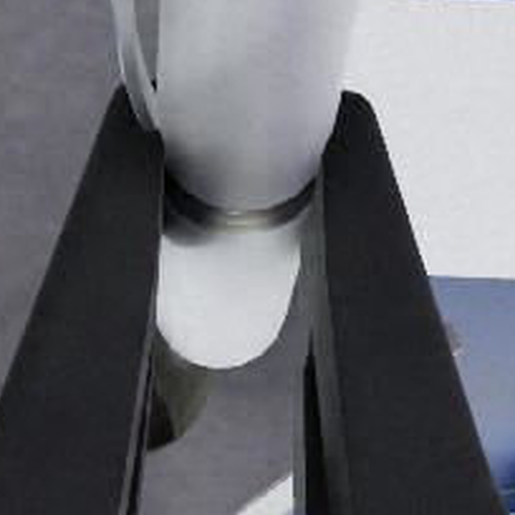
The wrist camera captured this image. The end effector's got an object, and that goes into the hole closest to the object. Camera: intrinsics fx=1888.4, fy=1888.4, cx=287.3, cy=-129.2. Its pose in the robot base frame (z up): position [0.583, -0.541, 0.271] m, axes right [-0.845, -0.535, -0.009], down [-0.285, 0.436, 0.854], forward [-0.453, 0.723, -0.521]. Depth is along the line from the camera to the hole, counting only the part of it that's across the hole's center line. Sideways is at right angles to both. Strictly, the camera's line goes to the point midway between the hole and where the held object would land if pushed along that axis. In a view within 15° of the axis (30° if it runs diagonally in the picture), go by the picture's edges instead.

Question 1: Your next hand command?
Tilt the object's back end 6 deg to the right and 6 deg away from the viewer, pivoting on its leading end. Shift the object 4.4 mm to the left and 2.1 mm toward the viewer. Then push it straight in.

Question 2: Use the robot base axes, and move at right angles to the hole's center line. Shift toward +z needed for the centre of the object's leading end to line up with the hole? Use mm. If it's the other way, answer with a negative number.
0.2

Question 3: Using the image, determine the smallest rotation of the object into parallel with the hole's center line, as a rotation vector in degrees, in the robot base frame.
[3, 1, -8]

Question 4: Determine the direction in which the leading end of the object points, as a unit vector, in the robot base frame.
[-0.48, 0.88, -0.05]
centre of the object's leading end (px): [219, 301]
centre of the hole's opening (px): [131, 370]
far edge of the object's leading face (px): [247, 241]
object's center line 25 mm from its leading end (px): [230, 207]

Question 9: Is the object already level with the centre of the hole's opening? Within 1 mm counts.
no
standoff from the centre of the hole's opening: 20.8 mm
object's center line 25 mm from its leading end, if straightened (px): [276, 193]
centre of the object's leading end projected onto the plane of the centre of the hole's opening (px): [182, 371]
